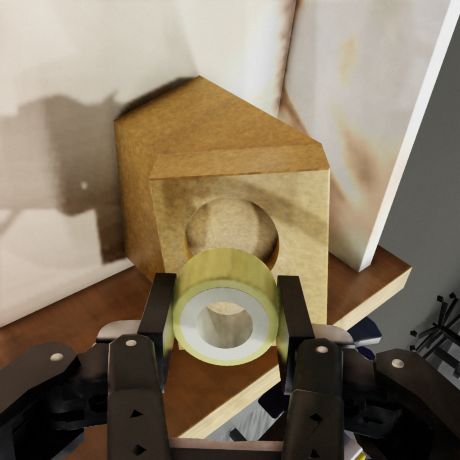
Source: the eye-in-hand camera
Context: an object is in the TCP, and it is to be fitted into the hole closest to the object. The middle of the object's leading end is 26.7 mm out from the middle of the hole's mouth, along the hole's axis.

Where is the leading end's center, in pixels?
(226, 292)

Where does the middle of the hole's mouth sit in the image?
(231, 246)

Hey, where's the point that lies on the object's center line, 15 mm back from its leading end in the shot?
(225, 323)

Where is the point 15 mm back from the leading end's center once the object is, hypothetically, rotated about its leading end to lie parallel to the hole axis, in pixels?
(225, 320)

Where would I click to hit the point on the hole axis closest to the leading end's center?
(229, 286)

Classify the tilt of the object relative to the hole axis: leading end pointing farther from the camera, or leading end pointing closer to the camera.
Closer

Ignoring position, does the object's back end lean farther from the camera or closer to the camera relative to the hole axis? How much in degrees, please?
Farther, 4.8°

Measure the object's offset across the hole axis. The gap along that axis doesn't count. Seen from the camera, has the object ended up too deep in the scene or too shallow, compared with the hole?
Too deep

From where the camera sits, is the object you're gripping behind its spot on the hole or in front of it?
Behind

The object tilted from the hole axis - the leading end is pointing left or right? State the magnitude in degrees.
Left, 0.5°
